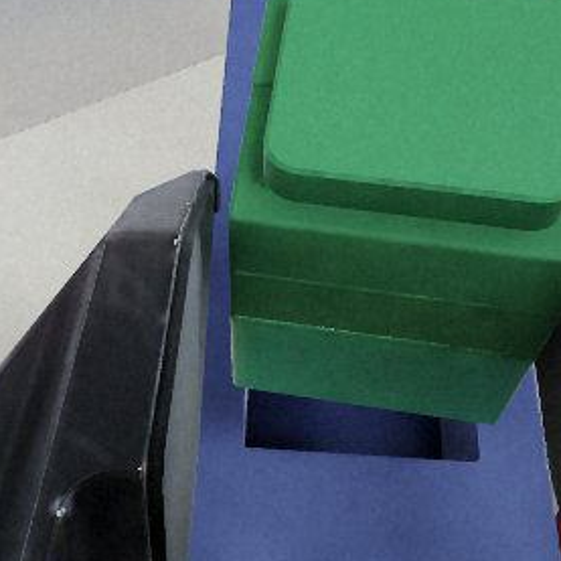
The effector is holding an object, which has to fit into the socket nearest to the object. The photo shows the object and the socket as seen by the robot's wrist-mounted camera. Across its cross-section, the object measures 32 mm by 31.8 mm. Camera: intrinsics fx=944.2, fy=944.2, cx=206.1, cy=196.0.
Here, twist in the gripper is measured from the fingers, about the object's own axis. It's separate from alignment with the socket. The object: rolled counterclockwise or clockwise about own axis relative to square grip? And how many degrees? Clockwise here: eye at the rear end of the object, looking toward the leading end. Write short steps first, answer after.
Across its leading end, its midline runs from (250, 274) to (498, 307)
Square in the fingers, that would run from (249, 285) to (497, 296)
So it's rolled about 6° clockwise
Answer: clockwise, 6°
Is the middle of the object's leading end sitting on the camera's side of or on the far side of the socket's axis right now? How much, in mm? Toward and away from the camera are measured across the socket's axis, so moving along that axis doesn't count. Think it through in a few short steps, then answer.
Leading end at (372, 290), socket at (358, 349)
Gap along the axis ≈ 22.7 mm
Pushed straight in, it lands at (355, 370)
Its miss has a component of 21.5 px towards the camera
Scale that way ≈ 5.95 px/mm
Offset = 21.5 / 5.95 = 3.6 mm
Answer: camera's side, 3.6 mm
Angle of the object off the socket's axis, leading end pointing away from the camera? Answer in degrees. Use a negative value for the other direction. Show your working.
If it were straight, the object would be seen about 32° from end-on
It's seen about 29° from end-on
Its rear end leans 32 - 29 = 3° towards the camera, so its leading end points away from the camera
Answer: 3
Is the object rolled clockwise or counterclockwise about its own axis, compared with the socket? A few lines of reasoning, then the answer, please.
Across its leading end, its midline runs from (250, 274) to (498, 307)
Matched to the socket, that would run from (249, 284) to (497, 296)
So it's rolled about 5° clockwise
Answer: clockwise
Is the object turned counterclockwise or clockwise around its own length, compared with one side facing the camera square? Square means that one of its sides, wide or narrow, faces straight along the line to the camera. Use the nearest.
counterclockwise
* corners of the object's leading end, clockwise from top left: (267, 176), (498, 204), (497, 426), (231, 387)
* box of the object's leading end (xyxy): [231, 176, 498, 426]
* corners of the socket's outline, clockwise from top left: (253, 252), (461, 263), (481, 462), (241, 447)
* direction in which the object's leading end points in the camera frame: [0.04, 0.55, 0.83]
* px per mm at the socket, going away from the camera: 5.9
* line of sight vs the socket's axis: 29°
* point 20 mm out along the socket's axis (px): (373, 278)
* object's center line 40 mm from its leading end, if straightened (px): (419, 71)
